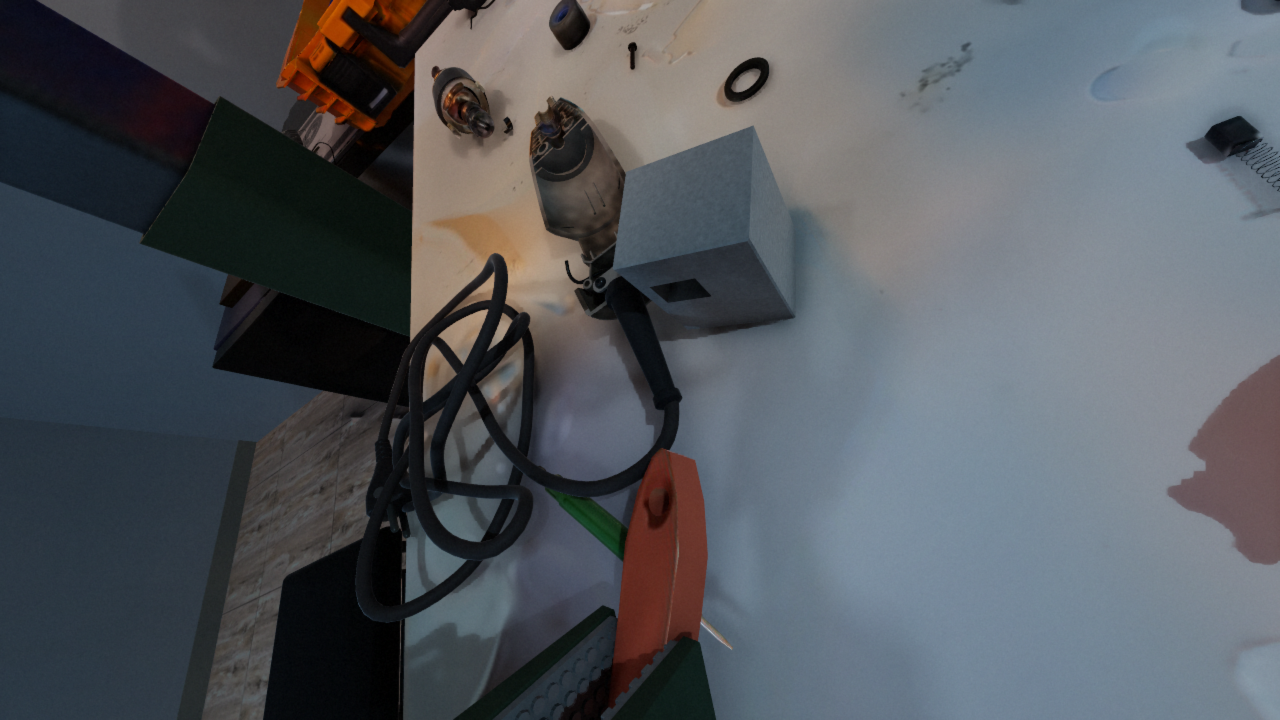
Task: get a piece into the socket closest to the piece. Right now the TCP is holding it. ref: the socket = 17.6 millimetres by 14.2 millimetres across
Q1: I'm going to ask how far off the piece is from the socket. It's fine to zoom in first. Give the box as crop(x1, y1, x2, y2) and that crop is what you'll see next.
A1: crop(390, 140, 880, 630)
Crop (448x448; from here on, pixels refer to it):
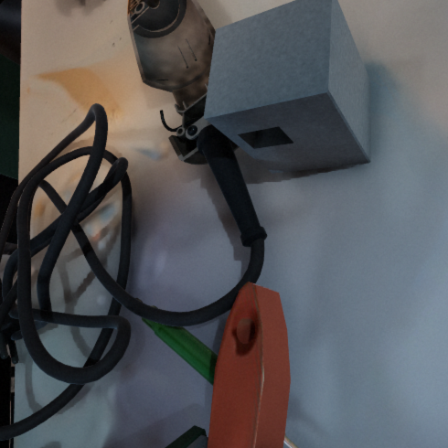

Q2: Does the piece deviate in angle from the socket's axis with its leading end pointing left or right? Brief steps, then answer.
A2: Leading end at (262, 285)
30 mm back along its center line: (248, 382)
If it were straight, that would be at (254, 382)
The difference has a component of 6.0 px left
At about 3.22 px/mm, that's 6.0 / 3.22 = 1.9 mm
Its rear end leans asin(1.9 / 30) = 4° that way, so its leading end points right
Answer: Right

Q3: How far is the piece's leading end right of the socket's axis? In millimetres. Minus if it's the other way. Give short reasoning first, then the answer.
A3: Leading end at (262, 285), socket at (265, 138)
Gap along the axis ≈ 55.2 mm
Pushed straight in, it lands at (274, 136)
Its miss has a component of 8.4 px right
Scale that way ≈ 2.64 px/mm
Offset = 8.4 / 2.64 = 3.2 mm
Answer: 3.2

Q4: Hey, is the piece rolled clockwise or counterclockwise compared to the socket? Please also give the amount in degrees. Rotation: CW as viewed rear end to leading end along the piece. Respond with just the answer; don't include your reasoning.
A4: 12 degrees counterclockwise

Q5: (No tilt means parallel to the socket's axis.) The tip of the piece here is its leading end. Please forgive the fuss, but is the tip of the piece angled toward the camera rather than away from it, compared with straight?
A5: No

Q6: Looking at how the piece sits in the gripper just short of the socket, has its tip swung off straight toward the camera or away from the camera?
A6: Its tip has swung 4° away from the camera.
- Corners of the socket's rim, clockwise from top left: (236, 134), (278, 126), (294, 142), (254, 148)
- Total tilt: 5 degrees
